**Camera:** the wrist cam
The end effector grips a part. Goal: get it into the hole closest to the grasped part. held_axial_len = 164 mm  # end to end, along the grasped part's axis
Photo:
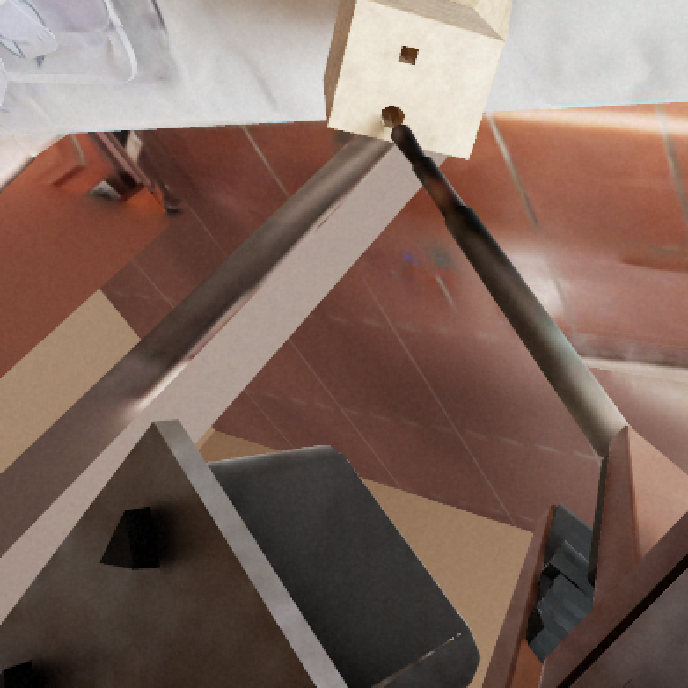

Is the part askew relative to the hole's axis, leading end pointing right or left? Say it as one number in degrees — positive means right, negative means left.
-10
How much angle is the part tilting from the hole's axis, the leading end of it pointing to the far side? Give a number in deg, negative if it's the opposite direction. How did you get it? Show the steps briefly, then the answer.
Leading end at [400, 132]
50 mm back along its center line: [464, 226]
If it were straight, that would be at [421, 199]
The difference has a component of 41.5 px to the far side
At about 3.55 px/mm, that's 41.5 / 3.55 = 11.7 mm
Its tail end leans asin(11.7 / 50) = 14° that way, so its leading end points to the near side
=> -14
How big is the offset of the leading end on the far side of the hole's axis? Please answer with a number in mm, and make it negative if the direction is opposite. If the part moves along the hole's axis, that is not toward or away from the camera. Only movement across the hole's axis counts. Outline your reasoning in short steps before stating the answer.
Leading end at [400, 132], hole at [392, 117]
Gap along the axis ≈ 10.6 mm
Pushed straight in, it lands at [396, 121]
Its miss has a component of 5.2 px to the far side
Scale that way ≈ 3.1 px/mm
Offset = 5.2 / 3.1 = 1.7 mm
=> +1.7
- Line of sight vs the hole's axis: 19°
